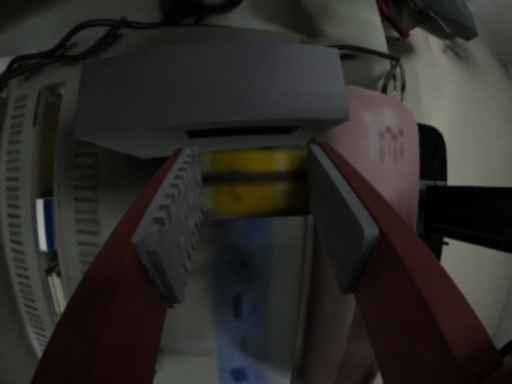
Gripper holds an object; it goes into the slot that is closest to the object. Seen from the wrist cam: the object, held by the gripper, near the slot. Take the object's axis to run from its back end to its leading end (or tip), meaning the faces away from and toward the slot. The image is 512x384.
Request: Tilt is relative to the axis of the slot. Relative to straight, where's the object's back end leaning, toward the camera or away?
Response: It's leaning toward the camera.
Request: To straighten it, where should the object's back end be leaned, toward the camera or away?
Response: It should be leaned away from the camera.
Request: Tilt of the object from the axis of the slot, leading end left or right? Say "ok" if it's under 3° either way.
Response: ok
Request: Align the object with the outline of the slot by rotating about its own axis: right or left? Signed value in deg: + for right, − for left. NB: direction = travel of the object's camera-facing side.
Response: 8.6
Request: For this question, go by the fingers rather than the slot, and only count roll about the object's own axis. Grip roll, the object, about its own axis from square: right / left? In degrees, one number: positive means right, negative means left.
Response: -3.1
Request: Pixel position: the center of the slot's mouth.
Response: (241, 131)
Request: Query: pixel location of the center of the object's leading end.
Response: (252, 150)
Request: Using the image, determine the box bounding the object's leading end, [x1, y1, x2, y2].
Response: [198, 143, 306, 157]
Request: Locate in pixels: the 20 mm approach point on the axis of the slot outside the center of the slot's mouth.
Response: (245, 190)
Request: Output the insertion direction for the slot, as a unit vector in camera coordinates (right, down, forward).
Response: [-0.06, -1.00, -0.04]
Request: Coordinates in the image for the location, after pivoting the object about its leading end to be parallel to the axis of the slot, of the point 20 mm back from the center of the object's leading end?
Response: (256, 209)
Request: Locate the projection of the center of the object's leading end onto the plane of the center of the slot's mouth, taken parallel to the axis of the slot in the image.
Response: (251, 130)
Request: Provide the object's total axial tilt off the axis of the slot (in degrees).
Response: 4.0°
